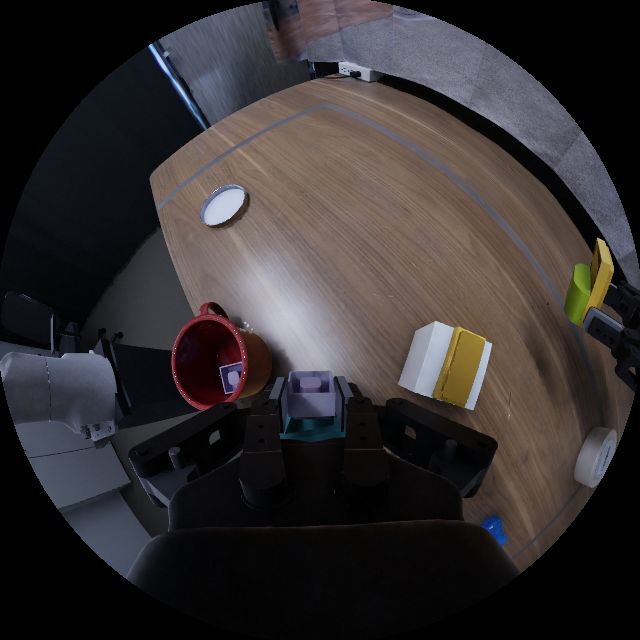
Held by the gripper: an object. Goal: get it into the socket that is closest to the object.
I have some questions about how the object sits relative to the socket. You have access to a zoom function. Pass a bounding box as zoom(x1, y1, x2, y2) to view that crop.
zoom(270, 350, 390, 470)
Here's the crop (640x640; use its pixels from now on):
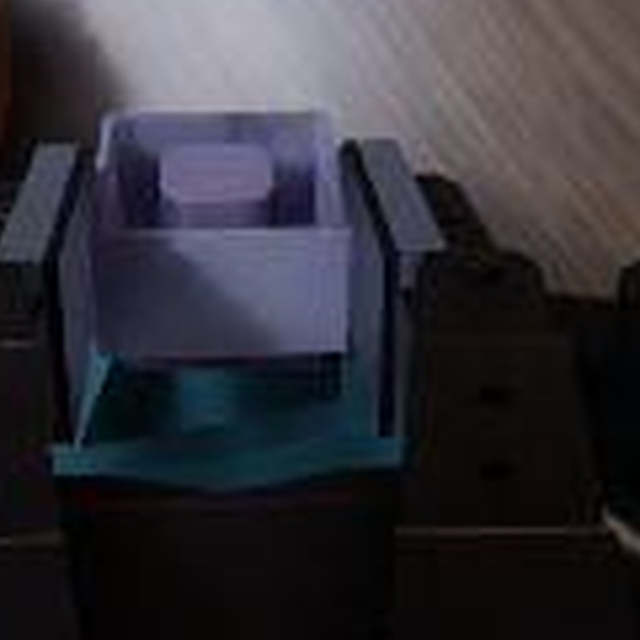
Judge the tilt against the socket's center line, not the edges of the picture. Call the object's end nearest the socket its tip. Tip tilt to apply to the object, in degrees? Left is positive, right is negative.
-12.9°
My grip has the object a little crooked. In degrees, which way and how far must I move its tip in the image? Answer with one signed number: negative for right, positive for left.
-12.9°
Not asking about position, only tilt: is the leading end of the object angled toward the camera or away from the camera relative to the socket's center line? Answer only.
away
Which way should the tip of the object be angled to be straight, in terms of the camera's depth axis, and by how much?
Toward the camera, 13.1°
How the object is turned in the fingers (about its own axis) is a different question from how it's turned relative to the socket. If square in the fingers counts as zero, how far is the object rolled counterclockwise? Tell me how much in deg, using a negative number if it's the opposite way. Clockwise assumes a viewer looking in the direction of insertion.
+0.2
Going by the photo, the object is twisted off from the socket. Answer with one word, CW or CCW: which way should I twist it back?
CW
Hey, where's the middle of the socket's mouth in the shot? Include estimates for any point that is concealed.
(219, 359)
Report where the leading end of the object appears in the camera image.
(221, 311)
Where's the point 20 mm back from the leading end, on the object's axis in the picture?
(218, 193)
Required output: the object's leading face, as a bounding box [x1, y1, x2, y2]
[121, 255, 325, 373]
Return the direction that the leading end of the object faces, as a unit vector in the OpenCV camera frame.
[0.01, 0.97, 0.25]
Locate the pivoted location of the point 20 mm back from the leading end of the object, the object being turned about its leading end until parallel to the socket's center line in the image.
(180, 185)
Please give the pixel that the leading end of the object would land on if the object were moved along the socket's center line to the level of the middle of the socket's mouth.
(236, 354)
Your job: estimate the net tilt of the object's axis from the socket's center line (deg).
18.3°
